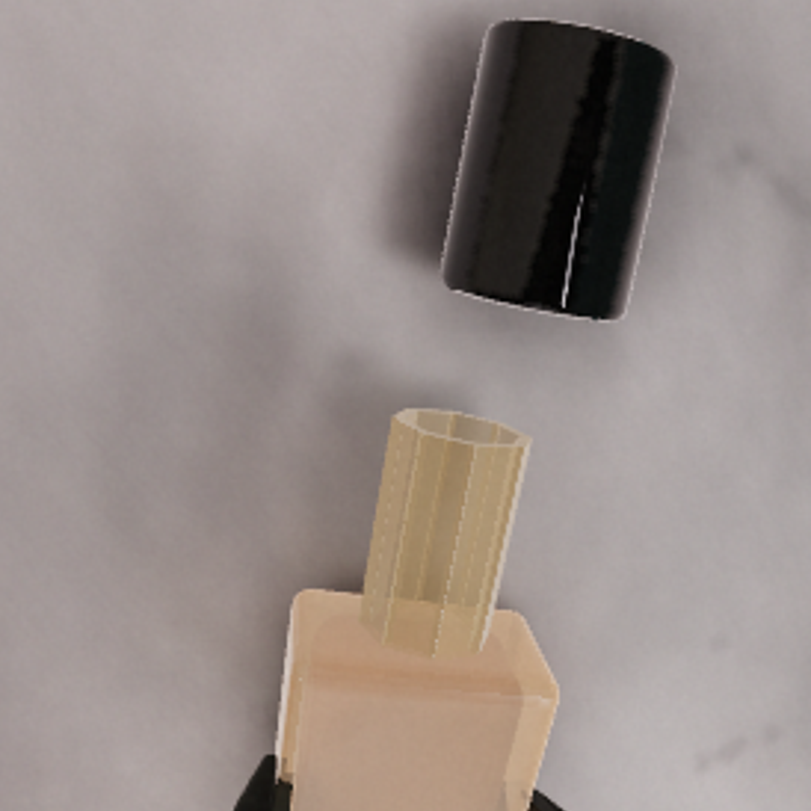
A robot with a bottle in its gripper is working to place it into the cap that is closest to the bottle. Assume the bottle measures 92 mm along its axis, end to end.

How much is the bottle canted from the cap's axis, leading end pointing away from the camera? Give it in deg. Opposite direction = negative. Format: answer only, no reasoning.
3

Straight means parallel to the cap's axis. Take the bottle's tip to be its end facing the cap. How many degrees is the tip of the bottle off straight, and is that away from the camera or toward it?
3°, away from the camera

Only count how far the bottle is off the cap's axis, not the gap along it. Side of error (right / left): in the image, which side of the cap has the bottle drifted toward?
Left

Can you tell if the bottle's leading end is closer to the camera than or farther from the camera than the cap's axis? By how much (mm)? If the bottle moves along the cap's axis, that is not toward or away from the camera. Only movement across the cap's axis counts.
Can't tell exactly from this view: somewhere between 9 mm closer and 5 mm farther. I'd look again from closer, or from another side.

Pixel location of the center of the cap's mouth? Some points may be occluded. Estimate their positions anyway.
x=531, y=301

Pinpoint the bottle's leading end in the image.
x=463, y=427

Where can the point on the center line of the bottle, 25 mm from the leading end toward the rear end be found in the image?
x=425, y=618

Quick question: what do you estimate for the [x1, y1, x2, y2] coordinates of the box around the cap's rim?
[452, 284, 610, 320]

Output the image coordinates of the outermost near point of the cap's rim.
x=532, y=310

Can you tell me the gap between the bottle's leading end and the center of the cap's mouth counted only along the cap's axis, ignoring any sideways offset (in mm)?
16

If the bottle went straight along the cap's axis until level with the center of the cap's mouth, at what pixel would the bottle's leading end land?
x=488, y=293
